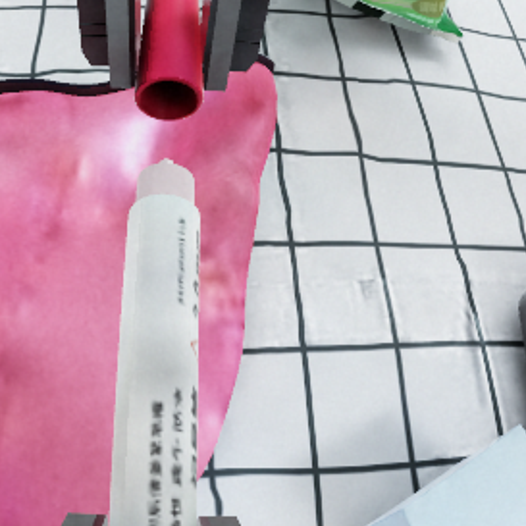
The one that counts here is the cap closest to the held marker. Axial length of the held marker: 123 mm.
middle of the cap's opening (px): [168, 100]
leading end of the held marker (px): [166, 160]
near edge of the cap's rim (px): [169, 80]
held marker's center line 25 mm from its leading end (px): [162, 252]
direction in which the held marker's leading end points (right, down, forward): [0.00, -0.87, 0.50]
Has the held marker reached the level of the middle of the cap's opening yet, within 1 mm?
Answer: no
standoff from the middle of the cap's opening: 17 mm
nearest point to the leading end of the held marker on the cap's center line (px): [166, 156]
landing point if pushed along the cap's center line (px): [168, 105]
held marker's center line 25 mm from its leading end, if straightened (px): [164, 257]
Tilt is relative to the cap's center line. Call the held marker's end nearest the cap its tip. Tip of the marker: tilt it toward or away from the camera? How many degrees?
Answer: Toward, 4°
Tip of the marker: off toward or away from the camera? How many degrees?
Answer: Away, 4°
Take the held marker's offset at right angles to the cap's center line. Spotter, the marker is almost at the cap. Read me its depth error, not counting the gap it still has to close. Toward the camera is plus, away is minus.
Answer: -2 mm
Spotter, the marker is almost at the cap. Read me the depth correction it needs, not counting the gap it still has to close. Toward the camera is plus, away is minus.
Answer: +2 mm
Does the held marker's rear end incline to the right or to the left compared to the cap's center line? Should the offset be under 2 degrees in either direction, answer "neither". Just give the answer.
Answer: neither
